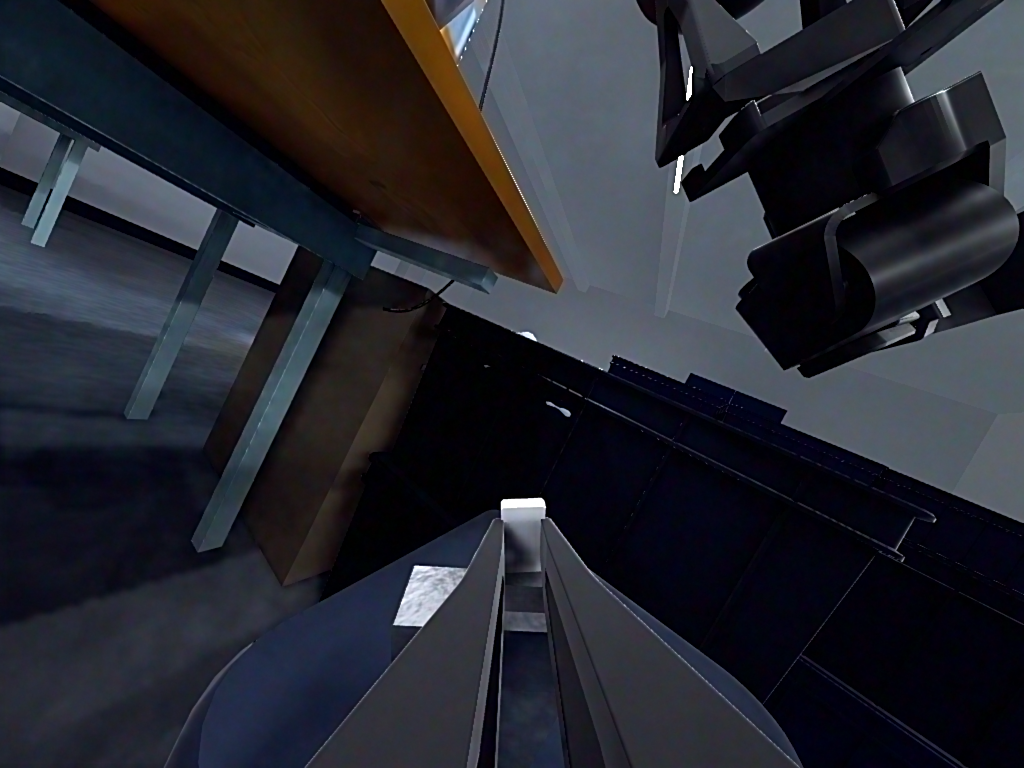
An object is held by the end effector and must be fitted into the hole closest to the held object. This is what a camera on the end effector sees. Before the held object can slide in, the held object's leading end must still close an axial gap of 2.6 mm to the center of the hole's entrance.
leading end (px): [523, 566]
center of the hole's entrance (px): [522, 598]
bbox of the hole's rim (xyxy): [492, 584, 553, 613]
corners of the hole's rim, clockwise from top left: [493, 584], [549, 587], [553, 613], [492, 610]
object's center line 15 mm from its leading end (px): [523, 533]
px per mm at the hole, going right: 3.1
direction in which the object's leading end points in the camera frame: [0.02, 0.94, 0.34]
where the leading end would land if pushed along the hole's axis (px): [522, 572]
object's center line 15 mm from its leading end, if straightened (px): [527, 530]

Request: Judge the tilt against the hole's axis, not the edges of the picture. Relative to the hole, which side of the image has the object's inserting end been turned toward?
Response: Right

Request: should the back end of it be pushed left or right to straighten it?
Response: right

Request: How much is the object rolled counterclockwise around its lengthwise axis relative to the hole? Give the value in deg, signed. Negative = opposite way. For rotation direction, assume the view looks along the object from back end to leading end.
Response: 1

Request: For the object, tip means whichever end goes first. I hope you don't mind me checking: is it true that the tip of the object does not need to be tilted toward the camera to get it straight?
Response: No

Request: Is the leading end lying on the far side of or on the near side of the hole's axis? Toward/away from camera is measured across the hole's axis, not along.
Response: far side

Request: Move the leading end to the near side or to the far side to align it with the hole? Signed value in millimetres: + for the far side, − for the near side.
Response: -9.6
